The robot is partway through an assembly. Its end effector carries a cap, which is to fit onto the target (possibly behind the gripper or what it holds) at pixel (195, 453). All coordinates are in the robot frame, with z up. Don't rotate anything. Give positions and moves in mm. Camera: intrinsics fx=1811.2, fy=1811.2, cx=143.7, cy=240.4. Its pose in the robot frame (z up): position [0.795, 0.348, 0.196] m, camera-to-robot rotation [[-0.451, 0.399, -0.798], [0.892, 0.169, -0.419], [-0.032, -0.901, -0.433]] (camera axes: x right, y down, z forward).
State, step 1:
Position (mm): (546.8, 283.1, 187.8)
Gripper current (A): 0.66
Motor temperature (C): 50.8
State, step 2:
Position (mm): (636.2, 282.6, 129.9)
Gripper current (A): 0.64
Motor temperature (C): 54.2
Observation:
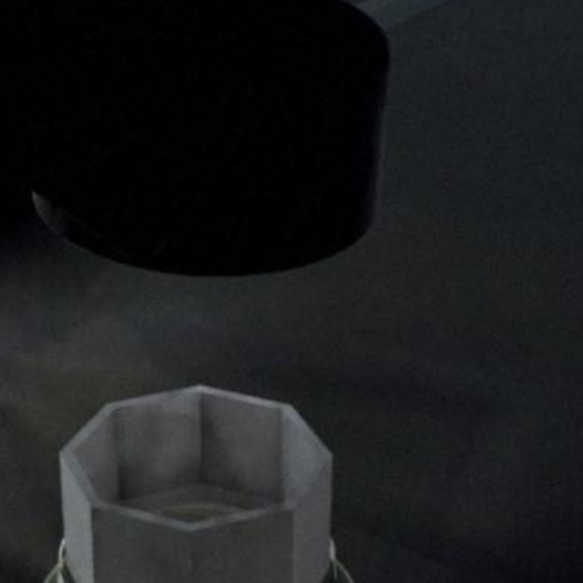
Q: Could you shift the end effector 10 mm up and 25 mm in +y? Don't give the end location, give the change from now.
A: (0.0, 25.0, 10.0)
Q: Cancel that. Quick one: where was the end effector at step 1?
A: (546.8, 283.1, 187.8)
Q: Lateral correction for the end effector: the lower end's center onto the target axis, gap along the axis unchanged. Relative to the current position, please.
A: (-0.6, -2.1, 0.0)
